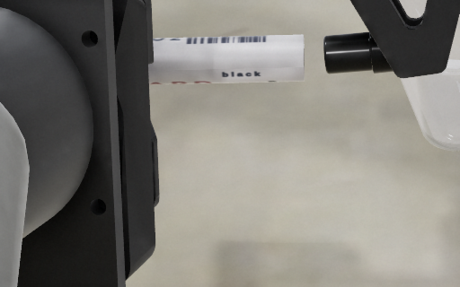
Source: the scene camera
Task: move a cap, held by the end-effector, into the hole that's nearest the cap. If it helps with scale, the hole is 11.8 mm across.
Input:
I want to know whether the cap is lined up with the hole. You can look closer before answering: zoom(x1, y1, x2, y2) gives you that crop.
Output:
zoom(270, 0, 390, 120)
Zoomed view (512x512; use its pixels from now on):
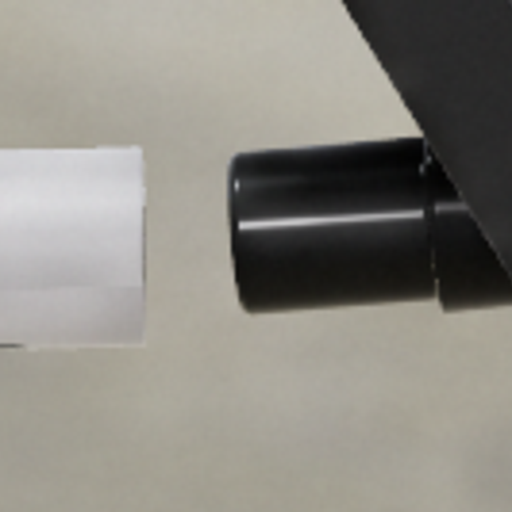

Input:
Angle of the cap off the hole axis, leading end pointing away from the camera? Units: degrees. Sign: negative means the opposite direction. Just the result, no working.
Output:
+5

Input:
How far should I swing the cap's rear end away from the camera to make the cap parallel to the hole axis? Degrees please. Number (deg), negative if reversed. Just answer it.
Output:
+5
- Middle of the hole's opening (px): (144, 247)
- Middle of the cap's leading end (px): (236, 235)
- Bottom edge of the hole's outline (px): (146, 332)
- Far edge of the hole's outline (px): (145, 247)
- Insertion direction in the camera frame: [-1.00, 0.02, 0.06]
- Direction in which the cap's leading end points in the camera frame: [-0.98, 0.07, 0.16]

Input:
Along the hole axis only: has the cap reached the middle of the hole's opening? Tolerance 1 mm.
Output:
No
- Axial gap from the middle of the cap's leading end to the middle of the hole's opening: 6 mm
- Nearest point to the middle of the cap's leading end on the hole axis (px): (236, 244)
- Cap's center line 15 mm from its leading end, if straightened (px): (448, 230)
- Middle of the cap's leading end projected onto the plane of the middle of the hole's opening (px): (144, 237)
